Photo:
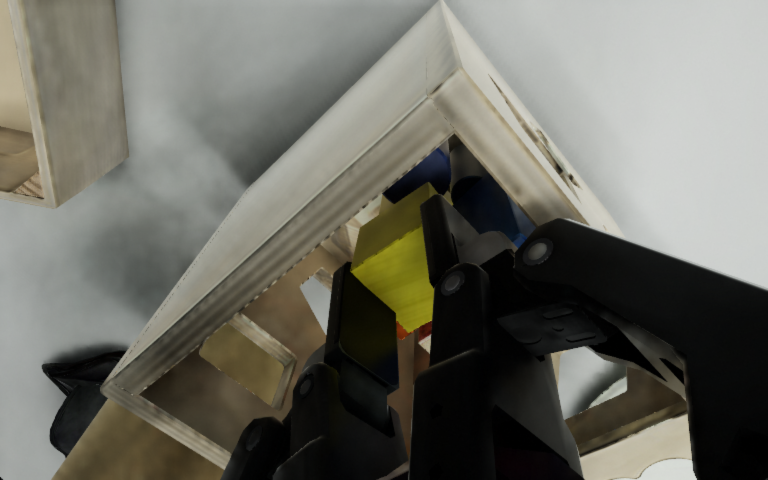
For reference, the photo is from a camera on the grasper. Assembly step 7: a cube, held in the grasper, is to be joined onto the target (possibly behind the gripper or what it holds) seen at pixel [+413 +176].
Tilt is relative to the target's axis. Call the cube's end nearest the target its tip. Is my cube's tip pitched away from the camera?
Yes.
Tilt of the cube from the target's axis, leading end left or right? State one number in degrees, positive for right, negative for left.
-1
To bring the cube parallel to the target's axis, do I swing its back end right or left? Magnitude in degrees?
1 degree left
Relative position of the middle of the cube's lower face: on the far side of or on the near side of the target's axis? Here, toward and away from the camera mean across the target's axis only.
Far side
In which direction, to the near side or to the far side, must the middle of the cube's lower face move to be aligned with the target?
Near side
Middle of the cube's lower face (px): (418, 235)
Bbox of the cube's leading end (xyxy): [359, 180, 477, 284]
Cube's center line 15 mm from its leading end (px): (418, 258)
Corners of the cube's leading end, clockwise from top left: (359, 227), (428, 180), (477, 243), (409, 284)
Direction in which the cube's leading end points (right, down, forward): [0.06, -0.49, 0.87]
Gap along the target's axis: 26.7 mm
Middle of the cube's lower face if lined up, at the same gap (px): (411, 209)
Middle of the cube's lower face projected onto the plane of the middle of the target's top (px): (419, 200)
